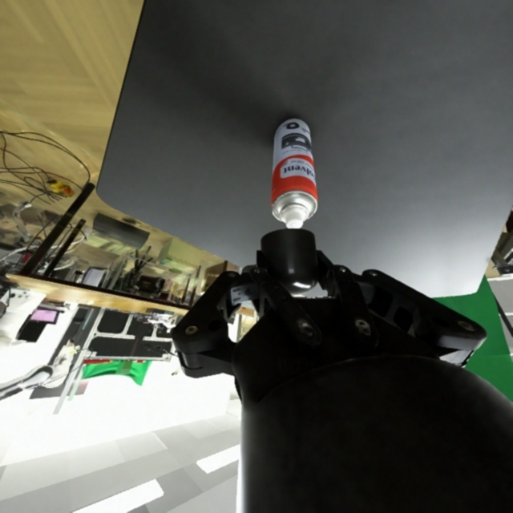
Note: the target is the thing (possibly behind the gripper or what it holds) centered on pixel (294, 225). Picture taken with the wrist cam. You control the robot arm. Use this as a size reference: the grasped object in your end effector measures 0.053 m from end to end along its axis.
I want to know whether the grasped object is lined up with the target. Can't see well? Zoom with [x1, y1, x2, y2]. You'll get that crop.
[190, 180, 330, 320]
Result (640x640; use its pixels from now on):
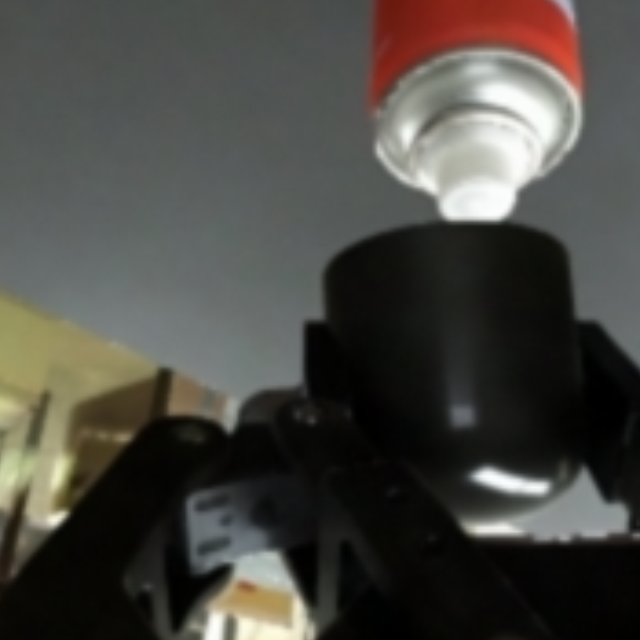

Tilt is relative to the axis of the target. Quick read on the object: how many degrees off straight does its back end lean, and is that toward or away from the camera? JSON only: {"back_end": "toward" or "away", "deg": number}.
{"back_end": "away", "deg": 11}

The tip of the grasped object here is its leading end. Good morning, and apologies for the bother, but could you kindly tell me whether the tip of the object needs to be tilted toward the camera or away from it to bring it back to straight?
Away

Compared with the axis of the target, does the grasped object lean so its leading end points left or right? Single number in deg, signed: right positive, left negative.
-3

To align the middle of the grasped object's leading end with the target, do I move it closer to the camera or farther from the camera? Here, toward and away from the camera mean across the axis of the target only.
Farther

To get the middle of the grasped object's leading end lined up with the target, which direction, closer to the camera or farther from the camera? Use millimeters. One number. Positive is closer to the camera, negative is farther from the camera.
-6.8

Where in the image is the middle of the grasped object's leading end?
(443, 273)

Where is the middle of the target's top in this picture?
(475, 205)

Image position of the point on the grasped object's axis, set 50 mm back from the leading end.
(459, 510)

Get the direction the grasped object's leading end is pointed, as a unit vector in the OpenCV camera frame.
[-0.01, -0.95, 0.30]

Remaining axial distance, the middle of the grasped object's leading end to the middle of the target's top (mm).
23.1 mm

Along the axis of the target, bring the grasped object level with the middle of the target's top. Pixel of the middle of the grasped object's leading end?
(442, 188)

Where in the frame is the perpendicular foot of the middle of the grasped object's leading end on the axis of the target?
(478, 289)
